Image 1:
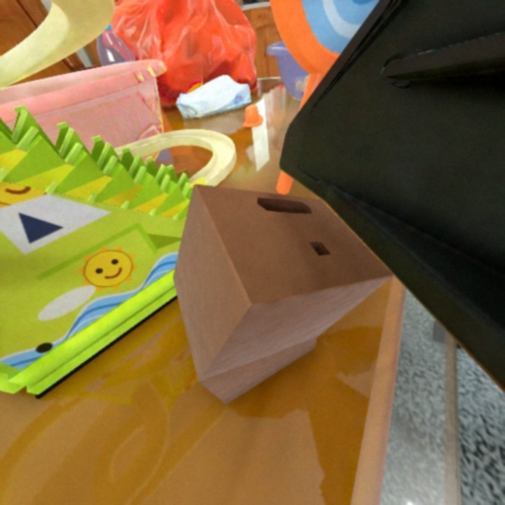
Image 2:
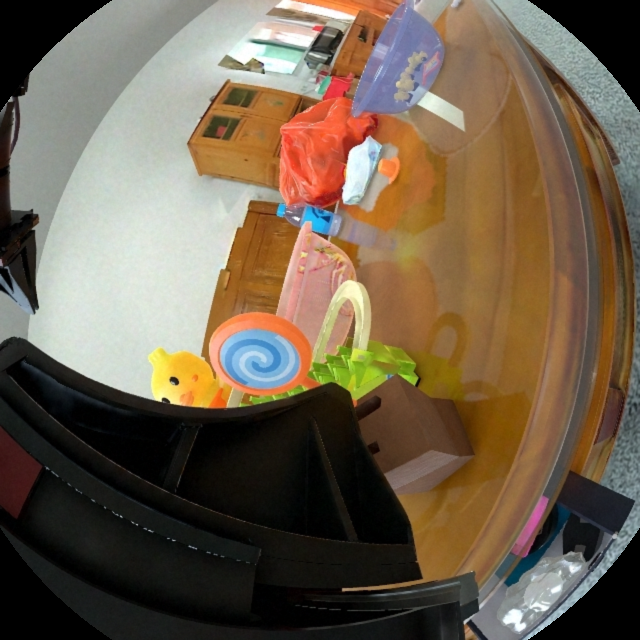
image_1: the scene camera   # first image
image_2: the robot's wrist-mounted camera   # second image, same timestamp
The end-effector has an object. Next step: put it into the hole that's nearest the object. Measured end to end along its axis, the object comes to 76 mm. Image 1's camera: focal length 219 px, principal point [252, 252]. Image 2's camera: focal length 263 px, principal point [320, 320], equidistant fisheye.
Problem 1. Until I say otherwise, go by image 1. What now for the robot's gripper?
Tilt the object's rear end 10.2° right, pivoting on its leading end. Move the object 3.6 mm right and 2.1 mm toward the camera. Then slide it straight in.
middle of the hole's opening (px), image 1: [286, 206]
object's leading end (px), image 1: [281, 193]
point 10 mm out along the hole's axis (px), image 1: [300, 180]
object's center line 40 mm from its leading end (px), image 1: [329, 40]
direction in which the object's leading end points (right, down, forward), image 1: [-0.21, 0.77, 0.60]
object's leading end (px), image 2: [355, 404]
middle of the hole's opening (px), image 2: [361, 411]
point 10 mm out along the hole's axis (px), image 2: [349, 406]
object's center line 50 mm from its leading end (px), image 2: [268, 362]
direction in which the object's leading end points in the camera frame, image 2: [0.77, 0.49, 0.40]
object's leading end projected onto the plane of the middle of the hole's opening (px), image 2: [357, 405]
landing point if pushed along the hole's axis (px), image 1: [278, 199]
